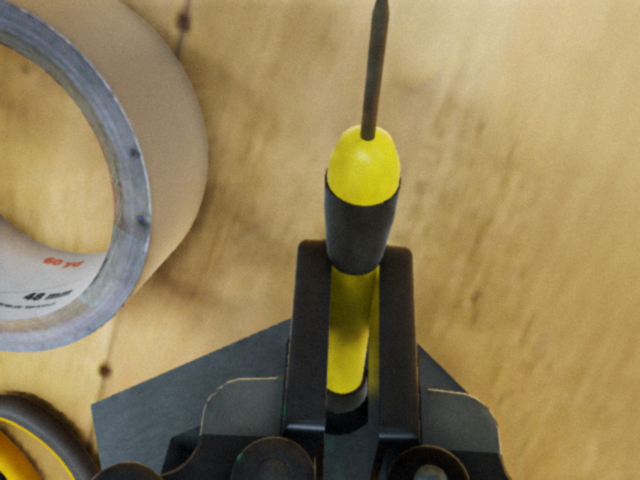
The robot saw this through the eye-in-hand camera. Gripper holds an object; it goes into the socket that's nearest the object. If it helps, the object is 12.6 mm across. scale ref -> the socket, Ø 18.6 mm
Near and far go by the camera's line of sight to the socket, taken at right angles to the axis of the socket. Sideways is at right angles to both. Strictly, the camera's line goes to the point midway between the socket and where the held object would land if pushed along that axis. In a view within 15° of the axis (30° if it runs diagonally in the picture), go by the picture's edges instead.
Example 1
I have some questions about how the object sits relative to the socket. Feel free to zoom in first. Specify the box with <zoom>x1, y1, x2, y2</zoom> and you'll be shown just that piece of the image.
<zoom>220, 250, 410, 440</zoom>
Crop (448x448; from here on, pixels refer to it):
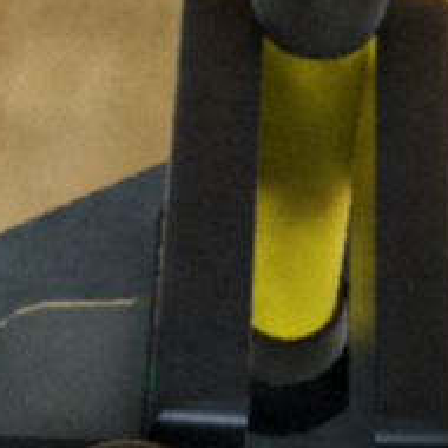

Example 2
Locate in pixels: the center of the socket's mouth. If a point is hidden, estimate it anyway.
(283, 346)

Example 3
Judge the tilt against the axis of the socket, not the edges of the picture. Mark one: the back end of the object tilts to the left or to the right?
right

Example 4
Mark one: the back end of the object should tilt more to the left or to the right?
left

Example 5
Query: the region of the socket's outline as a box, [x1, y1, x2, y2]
[193, 262, 375, 436]

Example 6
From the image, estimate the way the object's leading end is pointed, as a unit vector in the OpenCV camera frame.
[-0.03, 0.60, 0.80]

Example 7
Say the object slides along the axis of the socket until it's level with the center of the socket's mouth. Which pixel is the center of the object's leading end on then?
(288, 345)

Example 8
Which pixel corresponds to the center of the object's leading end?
(282, 333)

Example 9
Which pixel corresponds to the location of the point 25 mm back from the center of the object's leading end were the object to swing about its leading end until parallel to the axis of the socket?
(227, 217)
